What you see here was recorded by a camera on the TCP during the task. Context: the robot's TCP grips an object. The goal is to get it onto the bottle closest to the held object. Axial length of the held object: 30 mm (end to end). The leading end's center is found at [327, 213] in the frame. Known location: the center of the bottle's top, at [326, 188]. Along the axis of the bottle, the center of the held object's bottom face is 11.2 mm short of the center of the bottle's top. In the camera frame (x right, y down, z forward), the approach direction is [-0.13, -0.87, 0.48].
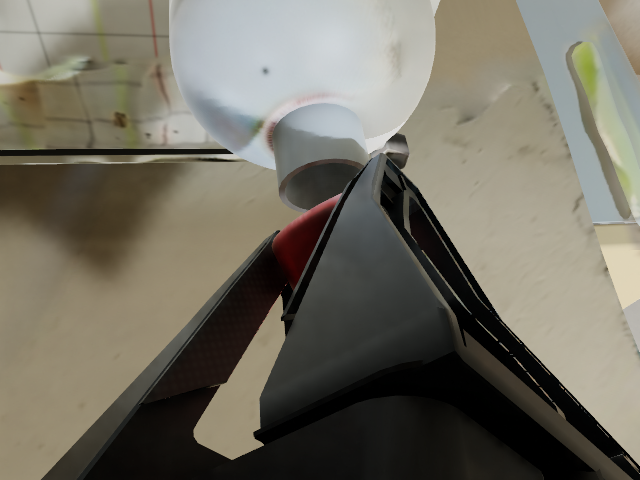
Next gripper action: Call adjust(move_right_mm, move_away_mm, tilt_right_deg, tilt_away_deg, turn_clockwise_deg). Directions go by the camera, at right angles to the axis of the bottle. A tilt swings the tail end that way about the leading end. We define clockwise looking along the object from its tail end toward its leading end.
adjust(0.6, 7.2, -19, -19, 0)
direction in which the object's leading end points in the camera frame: [-0.47, -0.87, 0.17]
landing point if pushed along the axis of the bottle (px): [320, 171]
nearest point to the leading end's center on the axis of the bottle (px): [333, 229]
